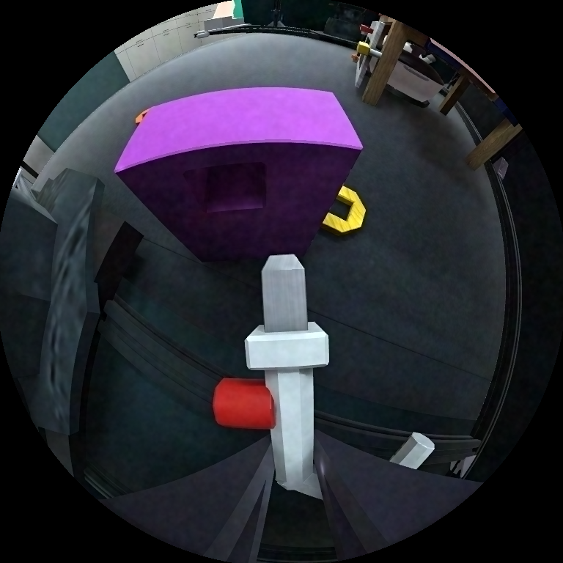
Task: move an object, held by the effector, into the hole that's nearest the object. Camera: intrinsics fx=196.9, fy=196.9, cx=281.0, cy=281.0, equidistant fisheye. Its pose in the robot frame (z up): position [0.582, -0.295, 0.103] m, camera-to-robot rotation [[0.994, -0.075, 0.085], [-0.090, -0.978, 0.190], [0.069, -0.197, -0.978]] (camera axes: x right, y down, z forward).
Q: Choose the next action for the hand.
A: Swing the object's back end 7° to the near side, pivoting on its leading end. Turn it 6° clockwise, as seen from its back end. Shift the object 13.4 mm left and 4.4 mm to the near side. Then guide it straight in.

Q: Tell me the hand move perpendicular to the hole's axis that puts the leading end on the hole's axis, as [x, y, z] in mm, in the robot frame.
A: [-13.2, 0.2, 5.0]

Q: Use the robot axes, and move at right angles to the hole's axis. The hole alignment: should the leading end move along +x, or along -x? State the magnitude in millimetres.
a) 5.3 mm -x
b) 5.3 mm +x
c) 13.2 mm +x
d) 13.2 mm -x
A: d

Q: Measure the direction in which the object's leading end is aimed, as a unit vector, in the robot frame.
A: [0.02, 0.99, 0.12]

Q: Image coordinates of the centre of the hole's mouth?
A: (228, 190)

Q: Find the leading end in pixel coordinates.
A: (282, 256)

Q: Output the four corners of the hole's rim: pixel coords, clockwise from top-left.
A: (181, 171), (266, 161), (266, 207), (203, 213)

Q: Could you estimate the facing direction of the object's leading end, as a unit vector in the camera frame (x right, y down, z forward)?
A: [-0.06, -1.00, 0.07]

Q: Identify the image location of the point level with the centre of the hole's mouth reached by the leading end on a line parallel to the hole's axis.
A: (277, 198)

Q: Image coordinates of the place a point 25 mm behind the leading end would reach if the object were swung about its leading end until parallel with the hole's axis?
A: (289, 357)
